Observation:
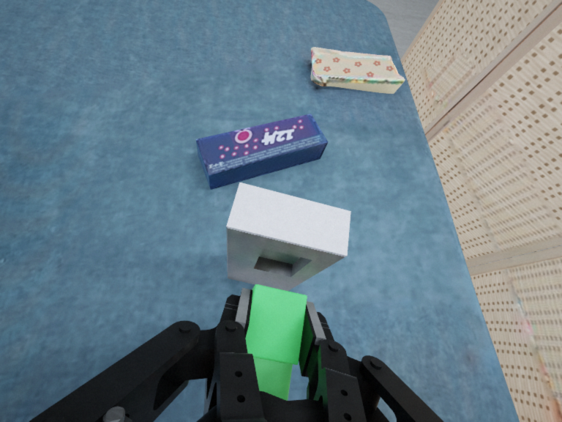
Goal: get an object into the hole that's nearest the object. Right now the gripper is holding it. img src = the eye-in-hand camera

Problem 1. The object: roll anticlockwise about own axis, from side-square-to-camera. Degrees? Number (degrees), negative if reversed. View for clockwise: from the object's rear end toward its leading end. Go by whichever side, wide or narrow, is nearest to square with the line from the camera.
-8
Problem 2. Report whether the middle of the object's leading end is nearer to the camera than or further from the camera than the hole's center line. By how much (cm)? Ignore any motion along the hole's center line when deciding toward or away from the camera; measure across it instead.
Can't tell exactly from this view: probably between 1.40 cm nearer and 0.10 cm nearer. I'd look again from closer, or from another side.
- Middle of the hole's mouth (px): (278, 264)
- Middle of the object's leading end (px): (272, 295)
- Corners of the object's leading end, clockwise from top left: (254, 283), (307, 295), (285, 304), (247, 295)
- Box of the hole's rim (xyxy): [253, 247, 312, 277]
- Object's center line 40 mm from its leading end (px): (260, 361)
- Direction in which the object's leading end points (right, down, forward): [0.18, -0.88, 0.43]
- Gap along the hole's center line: 2.23 cm
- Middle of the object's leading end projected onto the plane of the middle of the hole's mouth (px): (279, 263)
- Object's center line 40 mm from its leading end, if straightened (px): (259, 361)
